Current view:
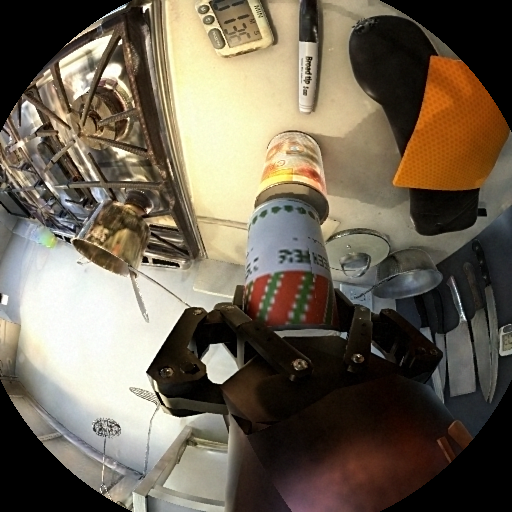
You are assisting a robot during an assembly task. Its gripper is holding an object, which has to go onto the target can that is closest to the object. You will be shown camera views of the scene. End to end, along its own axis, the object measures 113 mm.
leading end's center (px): [283, 226]
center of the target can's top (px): [291, 211]
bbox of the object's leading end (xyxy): [247, 197, 319, 247]
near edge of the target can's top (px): [294, 182]
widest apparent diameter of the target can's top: 75 px
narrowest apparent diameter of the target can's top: 50 px
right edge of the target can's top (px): [328, 215]
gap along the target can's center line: 8.1 mm
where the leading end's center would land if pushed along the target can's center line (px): [284, 220]
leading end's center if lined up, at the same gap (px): [291, 217]
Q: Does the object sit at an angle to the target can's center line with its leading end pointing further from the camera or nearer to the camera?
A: further
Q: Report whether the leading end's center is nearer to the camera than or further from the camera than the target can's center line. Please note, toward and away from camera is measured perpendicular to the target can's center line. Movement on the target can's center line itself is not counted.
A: further
